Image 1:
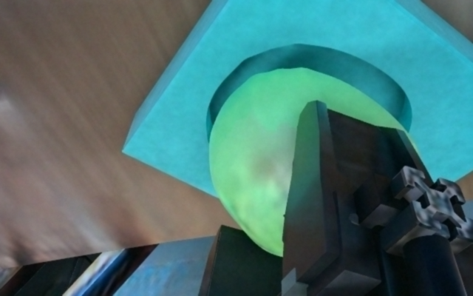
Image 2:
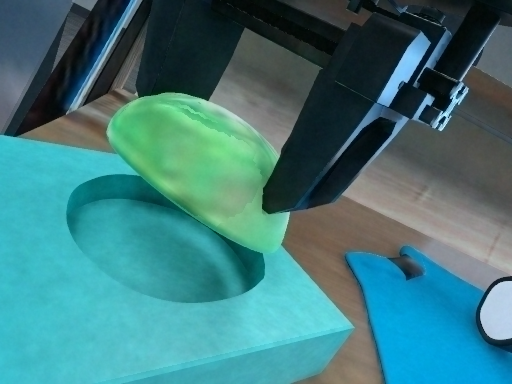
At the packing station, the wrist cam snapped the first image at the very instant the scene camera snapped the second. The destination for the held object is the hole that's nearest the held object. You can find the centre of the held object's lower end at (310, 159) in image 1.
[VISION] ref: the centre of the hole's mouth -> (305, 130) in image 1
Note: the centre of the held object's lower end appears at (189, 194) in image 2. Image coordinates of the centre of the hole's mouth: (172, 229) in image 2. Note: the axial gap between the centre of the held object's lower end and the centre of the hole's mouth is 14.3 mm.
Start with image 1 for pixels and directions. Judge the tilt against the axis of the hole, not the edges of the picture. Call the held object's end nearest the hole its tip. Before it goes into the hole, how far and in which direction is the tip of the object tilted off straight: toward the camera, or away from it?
10° away from the camera

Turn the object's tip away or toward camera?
toward

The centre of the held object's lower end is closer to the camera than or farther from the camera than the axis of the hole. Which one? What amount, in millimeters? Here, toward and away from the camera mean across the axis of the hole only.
closer, 0.2 mm

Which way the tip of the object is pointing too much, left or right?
It points too much to the right.

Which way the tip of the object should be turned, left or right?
It should be turned to the left.

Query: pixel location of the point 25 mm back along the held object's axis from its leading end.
(285, 211)

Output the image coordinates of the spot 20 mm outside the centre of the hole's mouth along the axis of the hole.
(308, 173)

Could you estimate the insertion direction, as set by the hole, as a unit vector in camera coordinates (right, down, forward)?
[0.06, -0.69, 0.72]

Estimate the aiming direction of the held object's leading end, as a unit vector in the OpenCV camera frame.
[0.40, -0.55, 0.74]

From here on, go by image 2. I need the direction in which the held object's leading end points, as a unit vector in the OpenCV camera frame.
[-0.61, 0.79, 0.03]

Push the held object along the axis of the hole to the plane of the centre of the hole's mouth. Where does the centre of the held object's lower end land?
(172, 231)

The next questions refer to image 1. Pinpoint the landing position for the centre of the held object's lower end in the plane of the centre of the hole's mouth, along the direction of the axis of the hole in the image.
(308, 129)
